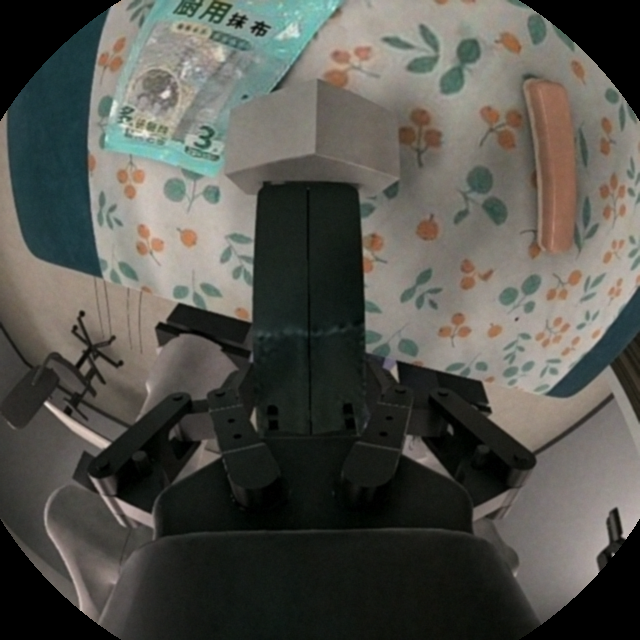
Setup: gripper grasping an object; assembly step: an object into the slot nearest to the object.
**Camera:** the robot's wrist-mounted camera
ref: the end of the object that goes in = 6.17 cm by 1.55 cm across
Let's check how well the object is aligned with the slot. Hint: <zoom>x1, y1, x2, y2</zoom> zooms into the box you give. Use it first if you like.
<zoom>150, 50, 530, 430</zoom>
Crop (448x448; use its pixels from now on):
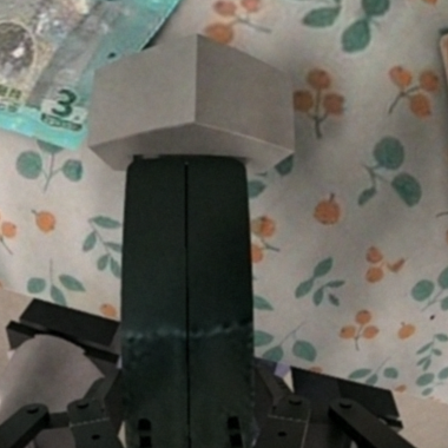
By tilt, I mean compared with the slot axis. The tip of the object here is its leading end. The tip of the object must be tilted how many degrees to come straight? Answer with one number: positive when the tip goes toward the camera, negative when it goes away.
+17.8°
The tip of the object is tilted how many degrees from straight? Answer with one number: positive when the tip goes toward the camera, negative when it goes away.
-17.8°
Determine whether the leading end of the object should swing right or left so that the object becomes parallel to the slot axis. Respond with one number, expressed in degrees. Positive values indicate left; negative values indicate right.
-1.0
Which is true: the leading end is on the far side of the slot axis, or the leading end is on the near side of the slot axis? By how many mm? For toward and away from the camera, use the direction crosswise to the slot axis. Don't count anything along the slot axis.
Can't tell exactly from this view: probably between 8 mm to the near side and 3 mm to the far side. I'd look again from closer, or from another side.
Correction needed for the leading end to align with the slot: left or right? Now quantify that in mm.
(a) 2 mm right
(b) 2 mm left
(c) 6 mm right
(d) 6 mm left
a
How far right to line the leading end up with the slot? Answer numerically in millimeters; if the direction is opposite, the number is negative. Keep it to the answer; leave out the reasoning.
2
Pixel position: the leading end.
(186, 164)
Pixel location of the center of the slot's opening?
(190, 158)
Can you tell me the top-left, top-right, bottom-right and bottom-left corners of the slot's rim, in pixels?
(127, 155), (253, 157), (246, 165), (132, 163)
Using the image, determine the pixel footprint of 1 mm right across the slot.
1.9
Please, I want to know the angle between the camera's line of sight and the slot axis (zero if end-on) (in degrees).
75.5
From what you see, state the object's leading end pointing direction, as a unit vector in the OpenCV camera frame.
[-0.01, -1.00, 0.04]
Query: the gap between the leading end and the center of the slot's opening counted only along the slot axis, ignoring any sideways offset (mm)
4
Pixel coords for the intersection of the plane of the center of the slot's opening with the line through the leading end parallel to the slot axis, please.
(186, 158)
